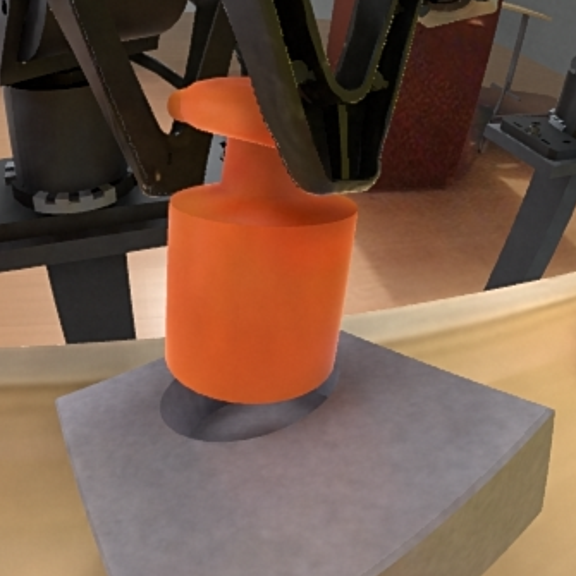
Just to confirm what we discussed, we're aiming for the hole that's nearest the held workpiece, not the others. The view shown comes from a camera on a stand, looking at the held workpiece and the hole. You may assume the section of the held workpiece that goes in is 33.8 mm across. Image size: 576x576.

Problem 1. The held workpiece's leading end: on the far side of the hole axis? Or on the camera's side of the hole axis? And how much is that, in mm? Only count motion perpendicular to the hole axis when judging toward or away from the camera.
camera's side, 0.6 mm

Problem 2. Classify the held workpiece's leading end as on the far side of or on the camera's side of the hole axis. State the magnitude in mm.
camera's side, 0.6 mm

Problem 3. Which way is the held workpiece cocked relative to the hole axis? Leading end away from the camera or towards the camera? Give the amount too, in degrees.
away, 6.2°

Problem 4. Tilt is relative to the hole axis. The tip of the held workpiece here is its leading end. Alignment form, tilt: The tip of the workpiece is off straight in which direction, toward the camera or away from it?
The tip is off straight by 6.2° away from the camera.

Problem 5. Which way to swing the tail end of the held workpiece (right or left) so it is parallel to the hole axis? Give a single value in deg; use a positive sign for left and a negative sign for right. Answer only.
14.3
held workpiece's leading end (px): [250, 352]
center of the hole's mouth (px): [248, 383]
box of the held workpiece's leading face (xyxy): [165, 314, 334, 403]
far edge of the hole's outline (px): [238, 345]
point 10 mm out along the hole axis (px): [236, 341]
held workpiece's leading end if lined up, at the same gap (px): [239, 354]
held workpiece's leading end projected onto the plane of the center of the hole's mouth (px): [258, 382]
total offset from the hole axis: 2.2 mm
